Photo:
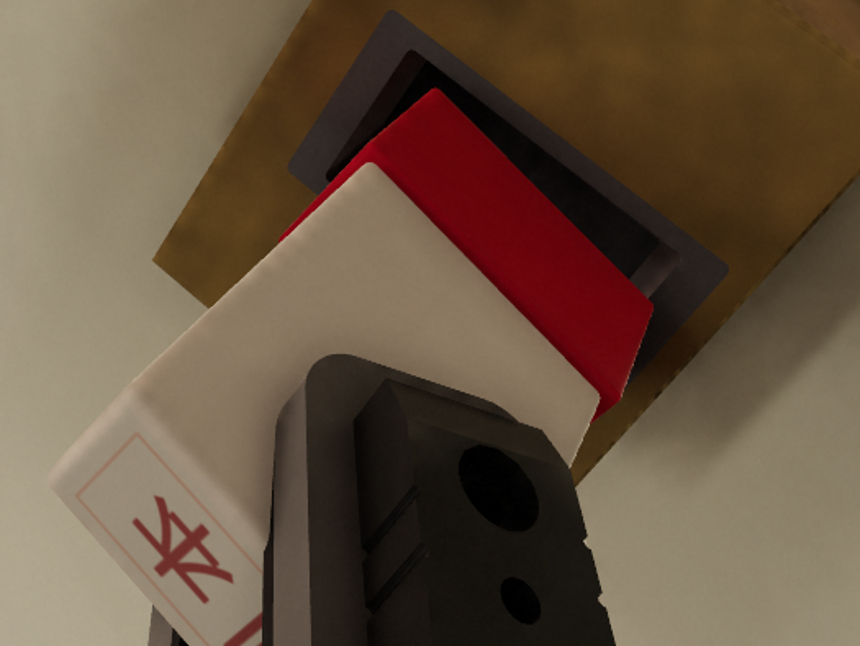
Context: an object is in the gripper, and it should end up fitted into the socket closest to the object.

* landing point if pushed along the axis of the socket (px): (508, 221)
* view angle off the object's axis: 31°
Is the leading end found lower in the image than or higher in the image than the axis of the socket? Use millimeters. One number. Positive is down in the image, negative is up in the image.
1
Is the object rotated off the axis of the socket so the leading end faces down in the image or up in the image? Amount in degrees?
0°
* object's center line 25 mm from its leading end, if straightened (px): (428, 339)
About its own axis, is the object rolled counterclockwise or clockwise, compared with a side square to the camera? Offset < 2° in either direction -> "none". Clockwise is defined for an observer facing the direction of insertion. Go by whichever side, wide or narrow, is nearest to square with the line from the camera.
clockwise
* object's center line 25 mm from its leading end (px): (425, 338)
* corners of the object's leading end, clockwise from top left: (436, 84), (657, 305), (557, 387), (351, 174)
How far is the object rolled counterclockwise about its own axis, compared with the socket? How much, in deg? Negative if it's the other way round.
-8
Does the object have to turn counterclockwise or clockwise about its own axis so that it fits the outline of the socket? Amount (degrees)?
8° counterclockwise
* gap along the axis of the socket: 5 mm
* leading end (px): (497, 237)
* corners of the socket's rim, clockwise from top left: (410, 47), (683, 257), (576, 381), (323, 177)
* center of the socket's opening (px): (493, 215)
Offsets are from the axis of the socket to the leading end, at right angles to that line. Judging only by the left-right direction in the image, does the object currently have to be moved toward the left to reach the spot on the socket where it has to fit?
Yes
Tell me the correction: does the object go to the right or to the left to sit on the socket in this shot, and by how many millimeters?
To the left, 2 millimeters
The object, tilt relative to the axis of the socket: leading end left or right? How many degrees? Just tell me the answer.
1° right
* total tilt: 1°
